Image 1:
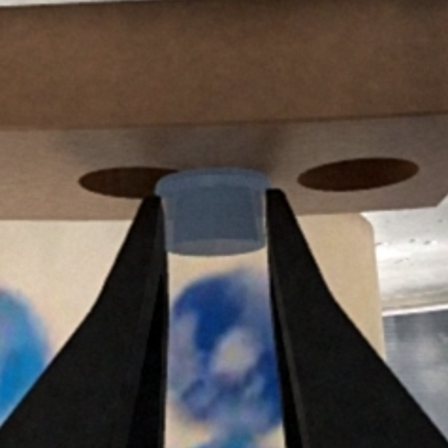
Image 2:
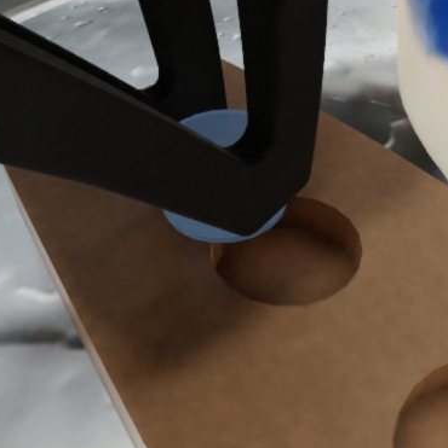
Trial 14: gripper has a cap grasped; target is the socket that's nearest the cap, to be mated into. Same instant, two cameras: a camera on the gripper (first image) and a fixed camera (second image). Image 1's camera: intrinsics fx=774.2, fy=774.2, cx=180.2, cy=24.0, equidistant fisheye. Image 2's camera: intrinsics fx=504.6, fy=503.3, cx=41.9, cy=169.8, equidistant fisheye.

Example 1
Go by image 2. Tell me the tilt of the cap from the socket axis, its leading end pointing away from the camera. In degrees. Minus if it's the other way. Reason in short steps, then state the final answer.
If it were straight, the cap would be seen about 51° from end-on
It's seen about 52° from end-on
Its tail end leans 52 - 51 = 1° farther from the camera, so its leading end points closer to the camera
Answer: -1
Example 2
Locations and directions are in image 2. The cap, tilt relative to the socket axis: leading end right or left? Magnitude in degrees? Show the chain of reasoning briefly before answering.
Leading end at [225, 200]
10 mm back along its center line: [221, 153]
If it were straight, that would be at [221, 153]
The difference has a component of 0.7 px left
At about 5.93 px/mm, that's 0.7 / 5.93 = 0.1 mm
Its tail end leans asin(0.1 / 10) = 1° that way, so its leading end points right
Answer: right, 1 deg
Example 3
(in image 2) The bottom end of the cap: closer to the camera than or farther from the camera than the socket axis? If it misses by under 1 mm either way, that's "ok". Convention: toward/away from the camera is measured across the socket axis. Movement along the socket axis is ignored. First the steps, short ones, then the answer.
Image 2: leading end at [225, 200], socket at [286, 245]
Image 1: leading end at [213, 183], socket at [140, 184]
Let g be the gap along the axis, d the offset away from image 2's camera, and s the offset to the right in image 2
s ≈ -10.4 mm
In image 2 it looks 7.4 mm out along the axis: 0.72 g + 0.7 d + 0.06 s = 7.4
In image 1 it looks 14.3 mm across the axis (right is positive): 0.88 d - 0.47 s = 14.3
Solving: g = 0.7 mm, d = 10.7 mm
Answer: farther
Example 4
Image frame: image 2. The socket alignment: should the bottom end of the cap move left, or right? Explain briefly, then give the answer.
Leading end at [225, 200], socket at [286, 245]
Gap along the axis ≈ 0.9 mm
Pushed straight in, it lands at [225, 204]
Its miss has a component of 60.2 px left
Scale that way ≈ 5.8 px/mm
Offset = 60.2 / 5.8 = 10.4 mm
Answer: right
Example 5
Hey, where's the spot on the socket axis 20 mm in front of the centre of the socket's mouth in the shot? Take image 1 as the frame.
[139, 282]
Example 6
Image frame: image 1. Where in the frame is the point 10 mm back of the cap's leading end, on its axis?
[215, 233]
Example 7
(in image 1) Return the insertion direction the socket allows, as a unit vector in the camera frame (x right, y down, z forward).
[0.00, -0.89, 0.46]
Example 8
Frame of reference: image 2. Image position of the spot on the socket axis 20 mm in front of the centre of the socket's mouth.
[288, 138]
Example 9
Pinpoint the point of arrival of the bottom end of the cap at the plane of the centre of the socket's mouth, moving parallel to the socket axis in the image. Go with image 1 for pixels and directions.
[213, 179]
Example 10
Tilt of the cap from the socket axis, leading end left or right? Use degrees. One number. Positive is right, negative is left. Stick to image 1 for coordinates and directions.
-1
